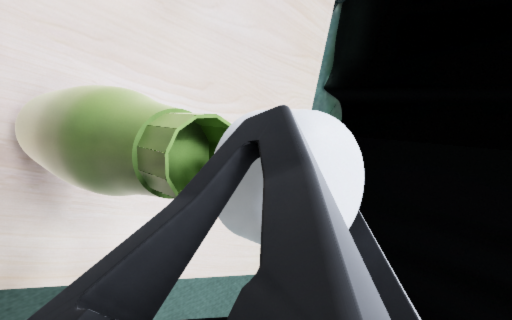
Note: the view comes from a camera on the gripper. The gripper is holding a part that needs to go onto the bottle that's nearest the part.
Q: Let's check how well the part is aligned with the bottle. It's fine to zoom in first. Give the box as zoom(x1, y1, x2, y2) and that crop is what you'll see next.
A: zoom(100, 60, 360, 320)
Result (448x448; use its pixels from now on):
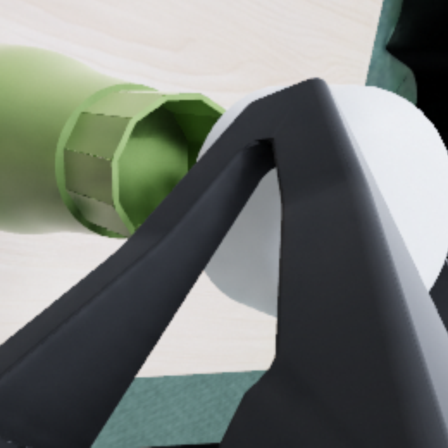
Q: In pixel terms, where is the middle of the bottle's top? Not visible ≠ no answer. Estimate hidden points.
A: [185, 173]
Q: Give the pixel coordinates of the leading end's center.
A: [279, 197]
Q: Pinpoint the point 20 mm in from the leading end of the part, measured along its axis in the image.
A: [359, 213]
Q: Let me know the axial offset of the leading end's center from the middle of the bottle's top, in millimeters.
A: 30
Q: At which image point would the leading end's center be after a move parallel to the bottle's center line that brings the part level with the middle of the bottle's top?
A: [193, 177]
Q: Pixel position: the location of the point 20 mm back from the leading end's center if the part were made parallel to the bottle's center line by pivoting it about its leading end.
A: [358, 215]
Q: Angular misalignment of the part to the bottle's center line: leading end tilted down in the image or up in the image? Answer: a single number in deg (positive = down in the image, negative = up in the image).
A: 1
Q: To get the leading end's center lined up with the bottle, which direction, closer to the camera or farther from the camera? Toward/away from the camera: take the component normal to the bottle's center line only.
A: Closer
